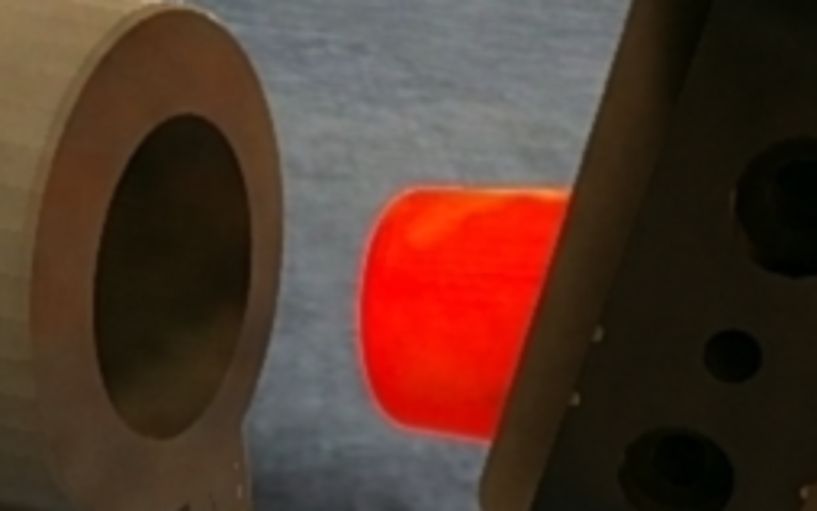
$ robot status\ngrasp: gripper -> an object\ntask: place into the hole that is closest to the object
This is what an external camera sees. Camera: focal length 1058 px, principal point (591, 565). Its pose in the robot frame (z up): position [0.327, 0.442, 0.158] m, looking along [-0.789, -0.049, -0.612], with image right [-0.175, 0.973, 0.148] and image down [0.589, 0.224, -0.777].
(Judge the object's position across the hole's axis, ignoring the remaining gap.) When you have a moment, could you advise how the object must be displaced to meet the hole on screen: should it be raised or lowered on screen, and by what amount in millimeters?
Lowered, 1.6 mm

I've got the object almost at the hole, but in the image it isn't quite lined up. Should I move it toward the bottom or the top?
bottom

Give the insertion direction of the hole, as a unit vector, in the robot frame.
[0.00, -1.00, 0.00]

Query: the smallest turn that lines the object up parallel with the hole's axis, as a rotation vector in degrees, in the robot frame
[-8, 0, 0]

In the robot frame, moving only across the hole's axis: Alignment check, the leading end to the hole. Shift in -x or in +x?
+x

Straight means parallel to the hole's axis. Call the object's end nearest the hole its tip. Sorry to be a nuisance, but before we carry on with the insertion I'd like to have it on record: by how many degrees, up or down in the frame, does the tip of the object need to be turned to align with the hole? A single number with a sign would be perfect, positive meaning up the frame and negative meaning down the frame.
+7°

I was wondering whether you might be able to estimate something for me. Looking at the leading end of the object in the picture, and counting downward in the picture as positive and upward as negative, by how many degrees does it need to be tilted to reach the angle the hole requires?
-7°

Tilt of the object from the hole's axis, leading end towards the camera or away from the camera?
away

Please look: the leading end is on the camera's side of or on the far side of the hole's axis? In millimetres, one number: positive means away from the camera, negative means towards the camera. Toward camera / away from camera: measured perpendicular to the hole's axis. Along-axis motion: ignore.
+2.7

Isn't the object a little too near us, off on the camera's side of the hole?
No

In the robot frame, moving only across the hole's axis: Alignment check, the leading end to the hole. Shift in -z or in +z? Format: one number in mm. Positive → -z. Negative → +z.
+0.2
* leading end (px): (393, 310)
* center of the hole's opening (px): (183, 284)
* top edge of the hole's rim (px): (206, 118)
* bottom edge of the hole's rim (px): (161, 440)
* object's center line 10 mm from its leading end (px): (511, 320)
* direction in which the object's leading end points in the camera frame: [-0.98, -0.12, 0.14]
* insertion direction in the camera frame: [-0.97, -0.22, 0.05]
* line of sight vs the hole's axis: 64°
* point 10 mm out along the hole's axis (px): (301, 310)
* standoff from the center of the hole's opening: 16.6 mm
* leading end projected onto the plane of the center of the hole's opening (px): (200, 267)
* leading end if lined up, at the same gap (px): (381, 327)
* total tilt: 8°
